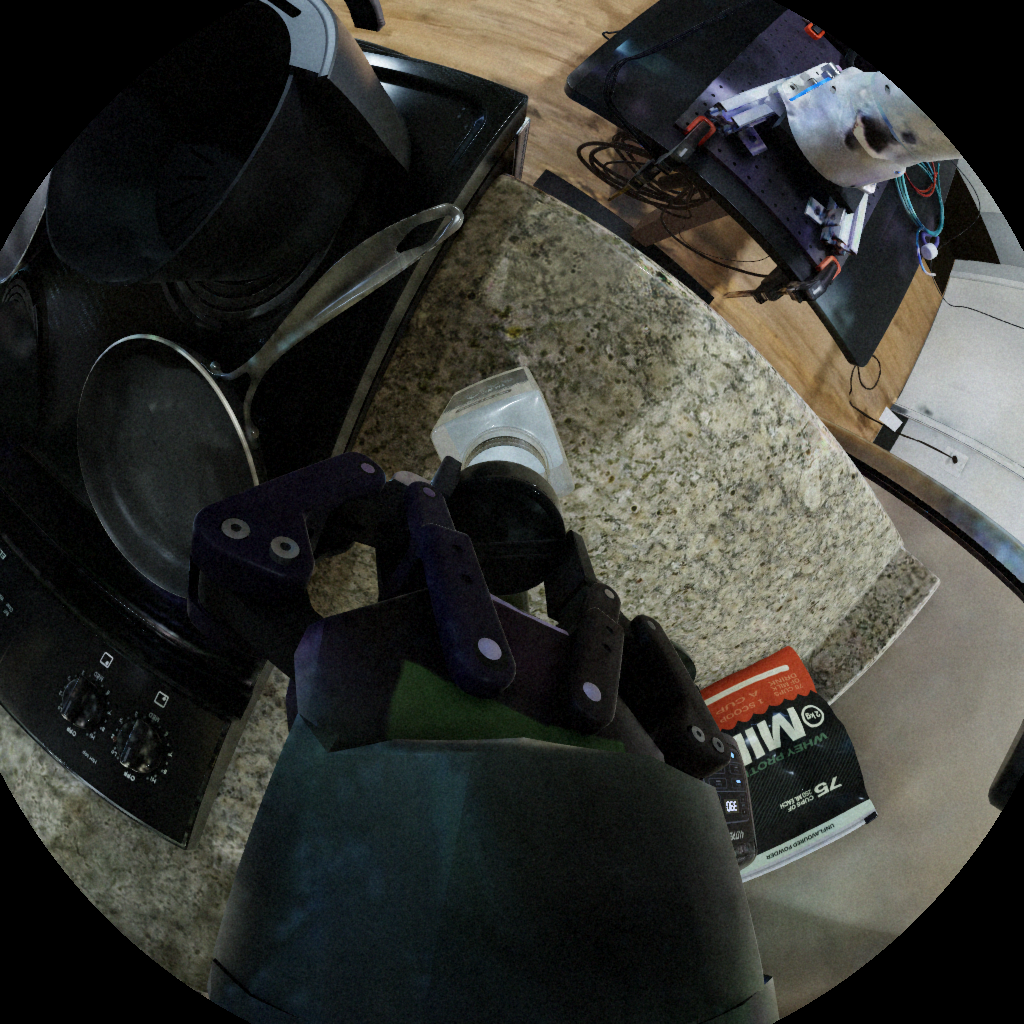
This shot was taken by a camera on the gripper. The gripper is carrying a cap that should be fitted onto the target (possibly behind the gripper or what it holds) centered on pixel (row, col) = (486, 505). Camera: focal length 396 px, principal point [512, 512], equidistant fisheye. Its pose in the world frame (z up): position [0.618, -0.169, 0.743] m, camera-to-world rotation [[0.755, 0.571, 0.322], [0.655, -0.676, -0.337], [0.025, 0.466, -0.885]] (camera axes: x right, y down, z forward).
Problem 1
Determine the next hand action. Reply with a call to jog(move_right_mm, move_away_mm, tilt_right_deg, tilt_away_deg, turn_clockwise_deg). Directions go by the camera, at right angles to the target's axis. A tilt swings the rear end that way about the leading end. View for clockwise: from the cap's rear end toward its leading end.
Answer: jog(3.2, 3.4, 3, 0, 0)
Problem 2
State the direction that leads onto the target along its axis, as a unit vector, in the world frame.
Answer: [0.00, 0.00, -1.00]
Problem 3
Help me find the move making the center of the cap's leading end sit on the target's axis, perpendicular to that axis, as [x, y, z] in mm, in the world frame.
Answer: [4.7, -0.5, 0.0]
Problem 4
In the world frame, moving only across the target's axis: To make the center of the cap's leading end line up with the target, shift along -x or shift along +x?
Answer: +x
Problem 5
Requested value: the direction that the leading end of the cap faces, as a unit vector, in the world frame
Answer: [0.04, 0.03, -1.00]
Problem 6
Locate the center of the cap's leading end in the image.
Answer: [498, 519]
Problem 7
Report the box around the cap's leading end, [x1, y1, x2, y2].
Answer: [436, 460, 562, 570]
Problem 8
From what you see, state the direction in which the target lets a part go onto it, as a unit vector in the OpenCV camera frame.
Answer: [-0.02, -0.47, 0.88]
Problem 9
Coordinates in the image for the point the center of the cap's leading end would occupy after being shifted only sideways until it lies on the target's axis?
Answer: [506, 526]
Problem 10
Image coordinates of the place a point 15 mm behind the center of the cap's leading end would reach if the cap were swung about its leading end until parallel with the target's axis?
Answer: [498, 537]
